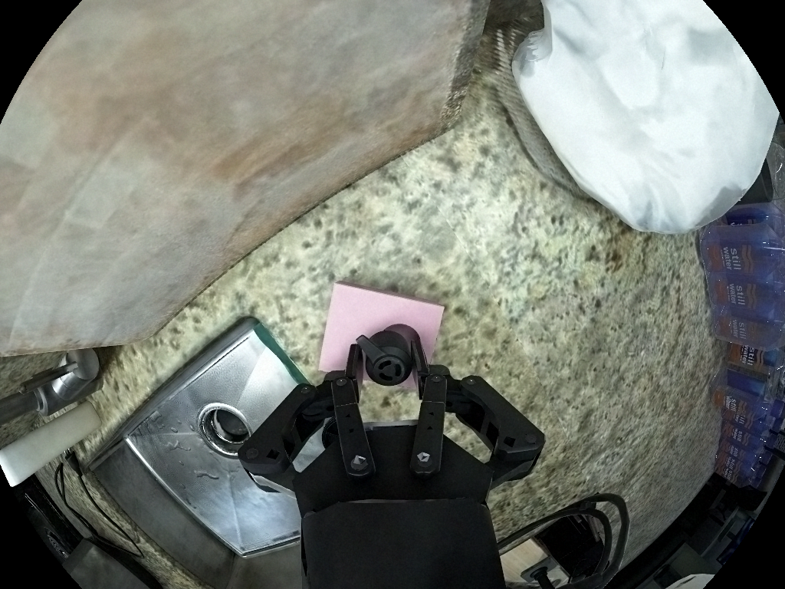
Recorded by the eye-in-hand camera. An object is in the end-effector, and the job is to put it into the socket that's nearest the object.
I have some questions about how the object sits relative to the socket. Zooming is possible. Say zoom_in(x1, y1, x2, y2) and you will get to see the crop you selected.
zoom_in(330, 280, 460, 410)
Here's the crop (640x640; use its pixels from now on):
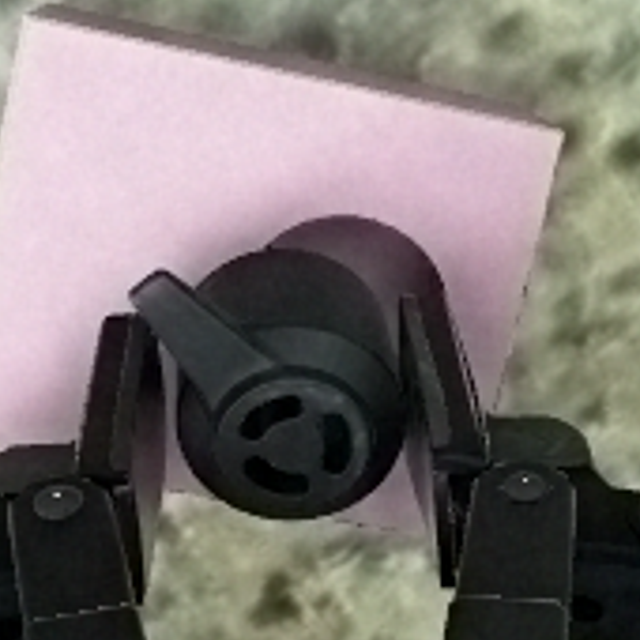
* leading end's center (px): (282, 342)
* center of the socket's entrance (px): (342, 316)
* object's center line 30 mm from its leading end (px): (297, 440)
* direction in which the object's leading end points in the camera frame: [-0.08, -0.25, 0.97]
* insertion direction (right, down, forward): [-0.08, -0.10, 0.99]
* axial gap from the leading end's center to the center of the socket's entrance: 0.57 cm
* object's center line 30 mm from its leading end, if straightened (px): (296, 408)
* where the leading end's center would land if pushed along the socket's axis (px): (280, 332)
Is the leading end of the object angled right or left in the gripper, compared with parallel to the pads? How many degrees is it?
left, 2°
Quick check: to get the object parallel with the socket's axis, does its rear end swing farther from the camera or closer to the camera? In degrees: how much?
closer, 8°
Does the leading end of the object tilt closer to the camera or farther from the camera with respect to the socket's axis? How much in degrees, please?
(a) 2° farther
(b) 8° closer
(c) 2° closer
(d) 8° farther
b
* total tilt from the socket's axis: 9°
